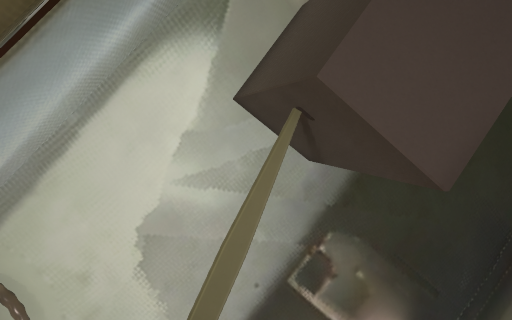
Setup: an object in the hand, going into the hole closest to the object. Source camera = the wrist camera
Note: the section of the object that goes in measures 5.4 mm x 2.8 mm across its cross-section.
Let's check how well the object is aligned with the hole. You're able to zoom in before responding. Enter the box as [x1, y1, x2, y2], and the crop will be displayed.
[190, 60, 340, 210]
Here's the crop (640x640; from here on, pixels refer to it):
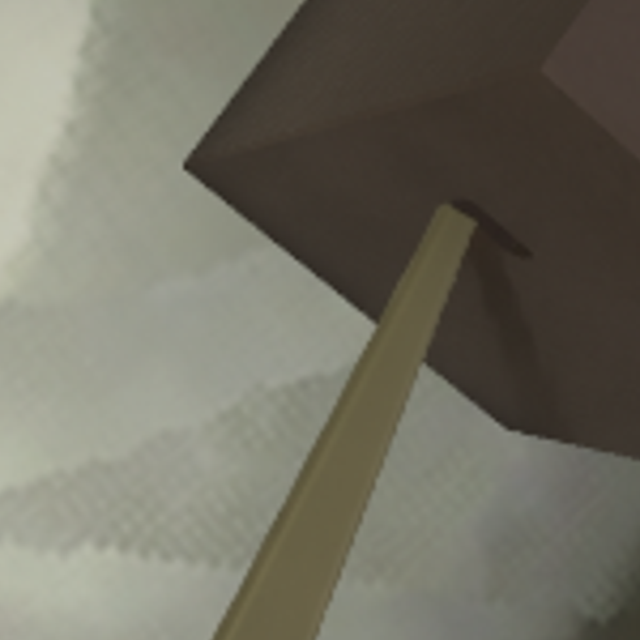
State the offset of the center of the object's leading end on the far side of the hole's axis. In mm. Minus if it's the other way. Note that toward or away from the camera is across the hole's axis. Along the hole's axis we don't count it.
-1.5
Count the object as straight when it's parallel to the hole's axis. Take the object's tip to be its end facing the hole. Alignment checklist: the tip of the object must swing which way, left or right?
right
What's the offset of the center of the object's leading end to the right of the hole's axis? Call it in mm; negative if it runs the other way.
-2.4
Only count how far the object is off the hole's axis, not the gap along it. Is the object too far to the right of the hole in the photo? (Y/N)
N
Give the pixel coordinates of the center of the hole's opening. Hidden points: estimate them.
[492, 228]
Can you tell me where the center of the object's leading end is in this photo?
[457, 213]
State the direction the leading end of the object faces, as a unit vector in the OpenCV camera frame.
[0.41, -0.90, 0.11]
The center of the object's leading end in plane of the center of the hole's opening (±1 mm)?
Yes
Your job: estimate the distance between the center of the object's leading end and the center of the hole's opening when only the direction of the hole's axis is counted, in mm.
0.9
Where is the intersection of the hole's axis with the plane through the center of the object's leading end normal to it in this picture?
[484, 239]
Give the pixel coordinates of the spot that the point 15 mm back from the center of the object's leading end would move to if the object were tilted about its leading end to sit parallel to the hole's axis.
[323, 399]
